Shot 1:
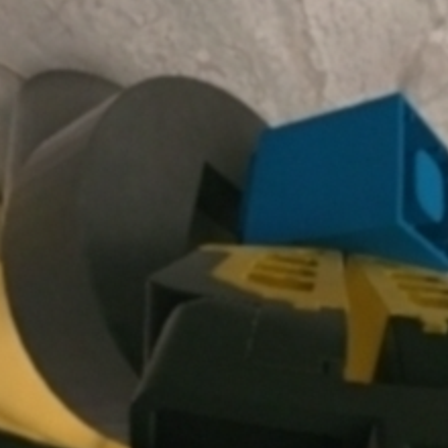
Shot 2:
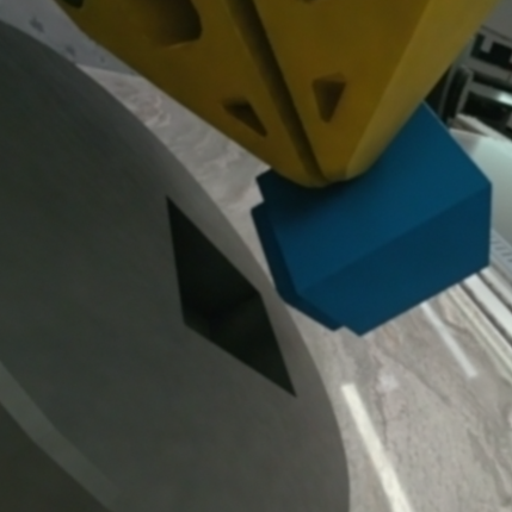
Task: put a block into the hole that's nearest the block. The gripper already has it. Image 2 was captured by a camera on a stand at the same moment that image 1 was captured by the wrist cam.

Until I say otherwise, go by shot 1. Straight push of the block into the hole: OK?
Not yet. Swing the block's tail end 10 degrees toward the top of the picture, pivoting on its leading end. Turn it 9 degrees clockwise, as seen from its tail end. Shift the block 5 mm toward the bottom of the picture. Then slide it straight in.
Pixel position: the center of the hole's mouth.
(240, 250)
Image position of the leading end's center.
(274, 216)
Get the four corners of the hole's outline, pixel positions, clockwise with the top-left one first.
(204, 160), (289, 229), (278, 338), (178, 275)
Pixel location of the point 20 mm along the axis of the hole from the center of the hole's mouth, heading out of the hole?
(300, 227)
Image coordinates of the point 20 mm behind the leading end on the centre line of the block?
(342, 203)
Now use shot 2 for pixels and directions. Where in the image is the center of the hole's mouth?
(235, 302)
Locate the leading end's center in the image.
(295, 274)
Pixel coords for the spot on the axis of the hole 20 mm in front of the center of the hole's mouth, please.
(317, 259)
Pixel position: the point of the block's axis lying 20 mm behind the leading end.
(368, 233)
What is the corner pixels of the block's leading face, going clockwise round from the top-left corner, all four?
(245, 203), (305, 258), (336, 335), (278, 300)
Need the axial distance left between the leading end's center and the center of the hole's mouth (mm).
13
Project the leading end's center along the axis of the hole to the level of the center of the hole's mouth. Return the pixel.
(243, 302)
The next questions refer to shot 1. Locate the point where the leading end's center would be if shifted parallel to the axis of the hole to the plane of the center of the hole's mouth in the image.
(234, 232)
